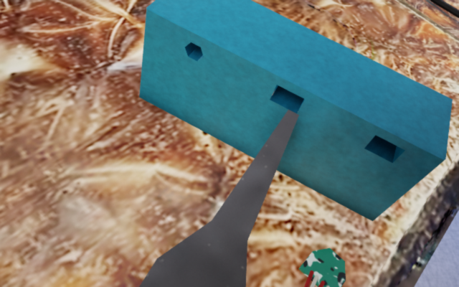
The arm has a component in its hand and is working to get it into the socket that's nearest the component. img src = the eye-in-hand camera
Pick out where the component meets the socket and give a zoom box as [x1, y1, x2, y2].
[250, 50, 350, 150]
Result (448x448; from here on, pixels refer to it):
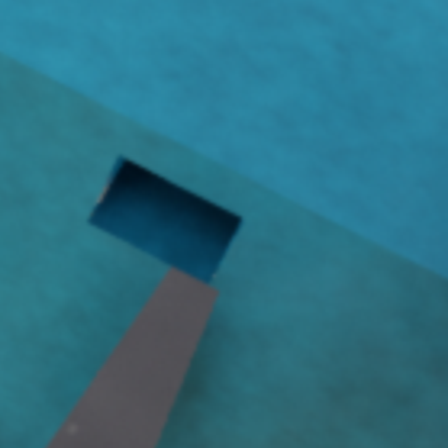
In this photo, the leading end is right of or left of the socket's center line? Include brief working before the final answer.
Leading end at (184, 299), socket at (164, 221)
Gap along the axis ≈ 7.0 mm
Pushed straight in, it lands at (213, 243)
Its miss has a component of 53.6 px right
Scale that way ≈ 12.82 px/mm
Offset = 53.6 / 12.82 = 4.2 mm
Answer: right
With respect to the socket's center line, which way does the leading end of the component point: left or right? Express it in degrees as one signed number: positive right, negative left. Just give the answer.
1
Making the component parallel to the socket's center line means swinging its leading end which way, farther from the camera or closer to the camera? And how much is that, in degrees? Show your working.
Leading end at (184, 299)
10 mm back along its center line: (135, 391)
If it were straight, that would be at (140, 385)
The difference has a component of 8.4 px farther from the camera
At about 9.45 px/mm, that's 8.4 / 9.45 = 0.9 mm
Its back end leans asin(0.9 / 10) = 5° that way, so its leading end points closer to the camera
Answer: farther, 5°
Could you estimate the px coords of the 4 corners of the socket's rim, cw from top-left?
(118, 155), (245, 219), (208, 284), (87, 222)
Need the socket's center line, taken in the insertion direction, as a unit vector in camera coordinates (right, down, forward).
[0.42, -0.66, 0.62]
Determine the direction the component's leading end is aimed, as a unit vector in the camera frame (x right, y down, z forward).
[0.45, -0.71, 0.55]
